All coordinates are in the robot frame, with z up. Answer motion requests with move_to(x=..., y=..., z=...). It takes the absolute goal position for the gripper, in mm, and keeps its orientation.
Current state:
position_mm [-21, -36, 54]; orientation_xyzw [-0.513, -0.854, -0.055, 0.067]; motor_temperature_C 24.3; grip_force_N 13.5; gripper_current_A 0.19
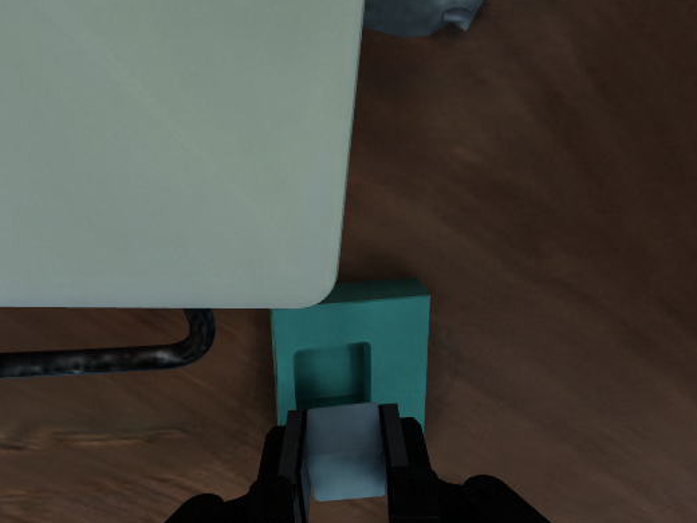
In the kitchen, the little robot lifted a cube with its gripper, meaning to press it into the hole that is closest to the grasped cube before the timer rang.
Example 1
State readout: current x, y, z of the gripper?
[-21, -36, 54]
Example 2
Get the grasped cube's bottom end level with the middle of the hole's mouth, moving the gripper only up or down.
move_to(x=-21, y=-36, z=27)
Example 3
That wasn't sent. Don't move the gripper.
move_to(x=-21, y=-36, z=54)
